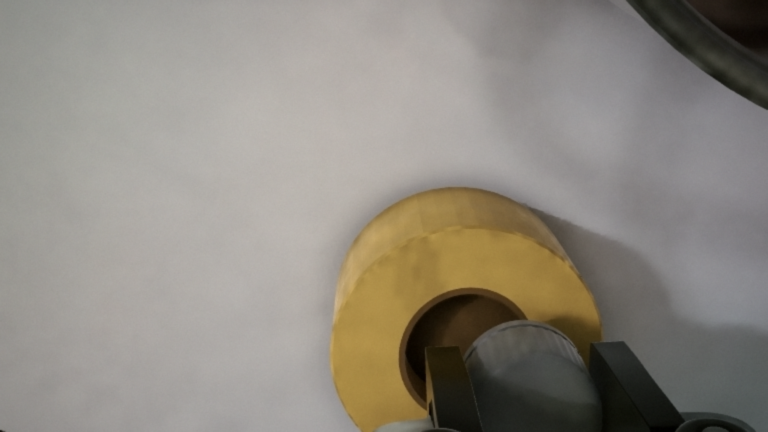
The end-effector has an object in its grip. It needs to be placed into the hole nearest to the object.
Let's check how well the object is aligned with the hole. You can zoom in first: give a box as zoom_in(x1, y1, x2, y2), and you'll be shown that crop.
zoom_in(330, 92, 670, 432)
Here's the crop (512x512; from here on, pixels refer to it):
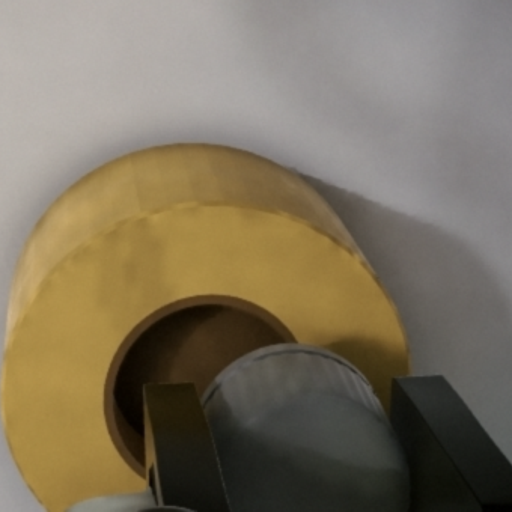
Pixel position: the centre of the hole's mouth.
(206, 398)
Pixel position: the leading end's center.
(286, 442)
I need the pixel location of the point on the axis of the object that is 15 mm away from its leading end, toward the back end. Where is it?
(305, 494)
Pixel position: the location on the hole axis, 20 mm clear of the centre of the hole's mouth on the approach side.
(223, 466)
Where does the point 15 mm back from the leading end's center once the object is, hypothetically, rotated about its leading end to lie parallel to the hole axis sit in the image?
(307, 501)
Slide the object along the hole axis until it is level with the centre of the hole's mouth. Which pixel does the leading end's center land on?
(269, 392)
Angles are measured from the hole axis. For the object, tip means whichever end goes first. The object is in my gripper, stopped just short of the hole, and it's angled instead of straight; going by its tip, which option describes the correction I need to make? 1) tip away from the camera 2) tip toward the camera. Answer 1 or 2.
2
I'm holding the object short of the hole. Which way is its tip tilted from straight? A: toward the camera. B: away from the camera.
B
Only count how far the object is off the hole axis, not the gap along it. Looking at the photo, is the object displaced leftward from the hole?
No
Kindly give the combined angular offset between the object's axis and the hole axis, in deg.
4 degrees
